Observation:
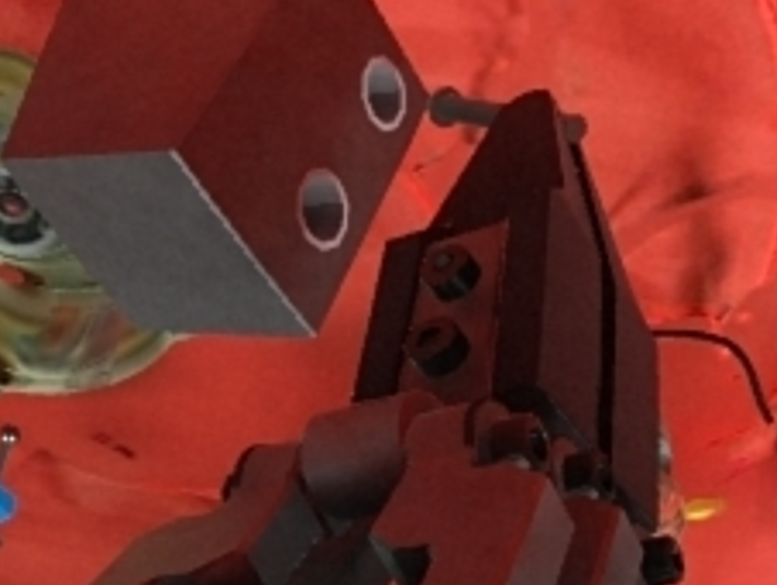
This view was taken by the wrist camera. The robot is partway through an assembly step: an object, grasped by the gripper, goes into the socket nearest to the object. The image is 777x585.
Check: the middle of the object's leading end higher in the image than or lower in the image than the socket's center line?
lower
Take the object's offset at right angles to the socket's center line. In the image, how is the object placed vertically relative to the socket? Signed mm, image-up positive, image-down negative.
-2.9 mm
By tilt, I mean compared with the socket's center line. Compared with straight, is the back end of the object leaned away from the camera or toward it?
Toward the camera
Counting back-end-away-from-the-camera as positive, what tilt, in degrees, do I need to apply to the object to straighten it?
21 degrees
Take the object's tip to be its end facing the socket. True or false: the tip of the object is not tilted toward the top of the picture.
False
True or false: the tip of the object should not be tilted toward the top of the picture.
True
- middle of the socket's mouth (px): (384, 93)
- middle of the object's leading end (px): (437, 105)
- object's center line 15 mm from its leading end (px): (505, 117)
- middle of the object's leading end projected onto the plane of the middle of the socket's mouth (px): (386, 112)
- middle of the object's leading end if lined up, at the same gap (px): (434, 86)
